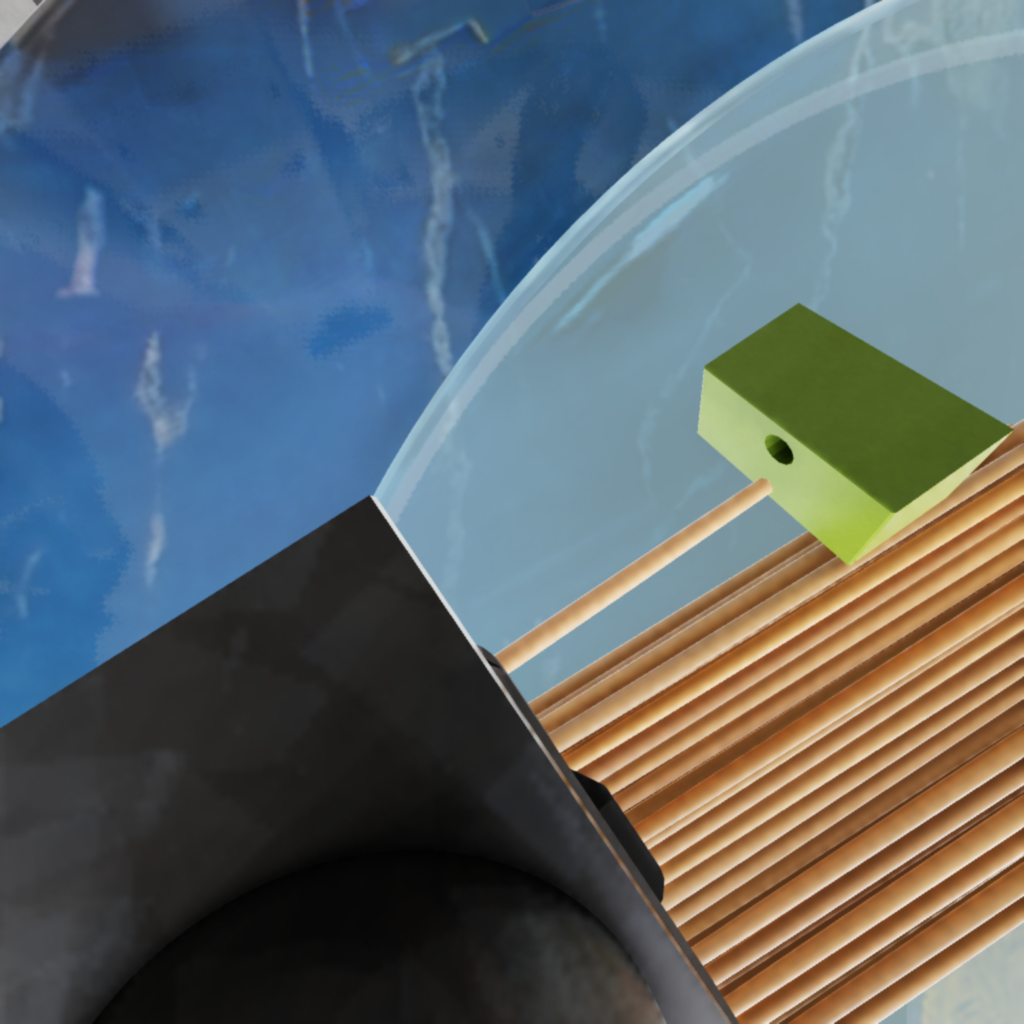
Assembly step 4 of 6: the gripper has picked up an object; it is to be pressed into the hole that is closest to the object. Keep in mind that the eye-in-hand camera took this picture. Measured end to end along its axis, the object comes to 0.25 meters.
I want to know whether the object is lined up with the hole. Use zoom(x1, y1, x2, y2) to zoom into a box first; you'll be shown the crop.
zoom(690, 380, 910, 600)
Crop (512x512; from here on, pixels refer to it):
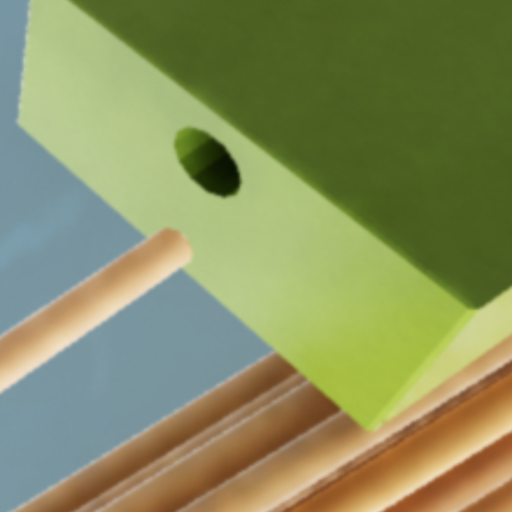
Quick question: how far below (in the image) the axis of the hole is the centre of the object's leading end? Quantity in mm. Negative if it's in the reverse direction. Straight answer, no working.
6.4
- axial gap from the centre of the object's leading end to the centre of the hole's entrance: 13.6 mm
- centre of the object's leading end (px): (180, 241)
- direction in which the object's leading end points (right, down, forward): [0.83, -0.55, 0.05]
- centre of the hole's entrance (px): (206, 162)
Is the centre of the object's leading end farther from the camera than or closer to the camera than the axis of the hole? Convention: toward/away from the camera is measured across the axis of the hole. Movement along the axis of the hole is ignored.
closer
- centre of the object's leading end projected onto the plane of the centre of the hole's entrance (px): (266, 182)
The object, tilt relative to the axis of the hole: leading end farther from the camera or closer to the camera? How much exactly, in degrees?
0 degrees
